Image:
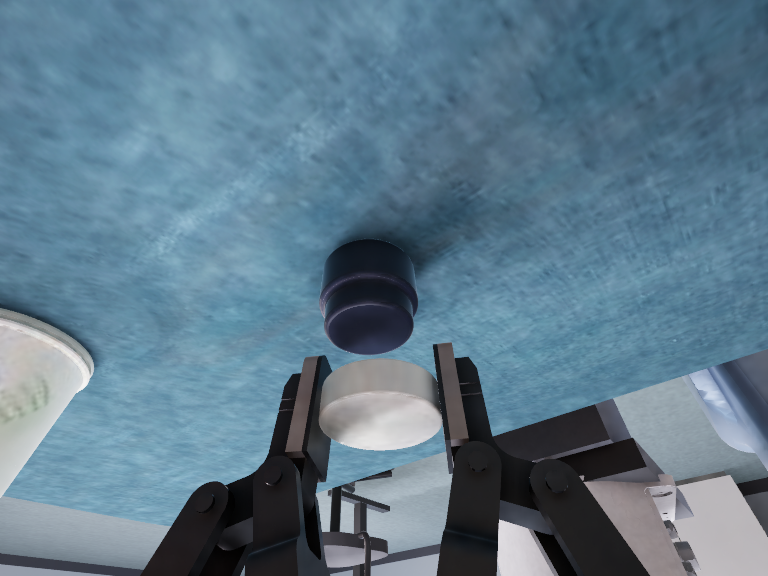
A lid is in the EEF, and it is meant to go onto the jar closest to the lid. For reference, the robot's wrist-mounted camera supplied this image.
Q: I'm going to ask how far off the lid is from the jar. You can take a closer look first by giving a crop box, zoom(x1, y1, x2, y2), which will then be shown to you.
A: zoom(290, 270, 500, 480)
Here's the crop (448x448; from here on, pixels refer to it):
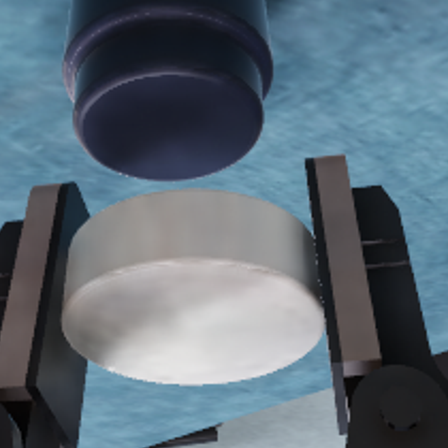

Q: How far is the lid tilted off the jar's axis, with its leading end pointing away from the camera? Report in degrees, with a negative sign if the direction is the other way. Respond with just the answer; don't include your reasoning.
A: 1

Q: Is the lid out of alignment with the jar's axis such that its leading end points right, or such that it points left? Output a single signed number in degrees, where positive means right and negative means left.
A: 1

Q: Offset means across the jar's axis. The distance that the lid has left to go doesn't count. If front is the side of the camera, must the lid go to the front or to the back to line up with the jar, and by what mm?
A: To the front, 2.7 mm.

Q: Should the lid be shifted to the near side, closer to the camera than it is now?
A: Yes

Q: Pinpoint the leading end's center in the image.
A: [193, 258]

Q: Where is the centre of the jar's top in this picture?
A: [168, 131]

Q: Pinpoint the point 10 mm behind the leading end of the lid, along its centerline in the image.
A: [193, 316]

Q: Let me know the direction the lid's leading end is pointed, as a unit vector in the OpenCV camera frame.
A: [-0.01, -0.71, 0.71]

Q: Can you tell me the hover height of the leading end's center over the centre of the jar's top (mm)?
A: 23.7 mm

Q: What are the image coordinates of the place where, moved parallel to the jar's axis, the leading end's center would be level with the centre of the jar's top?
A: [190, 140]

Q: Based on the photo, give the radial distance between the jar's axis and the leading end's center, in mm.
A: 4.7 mm
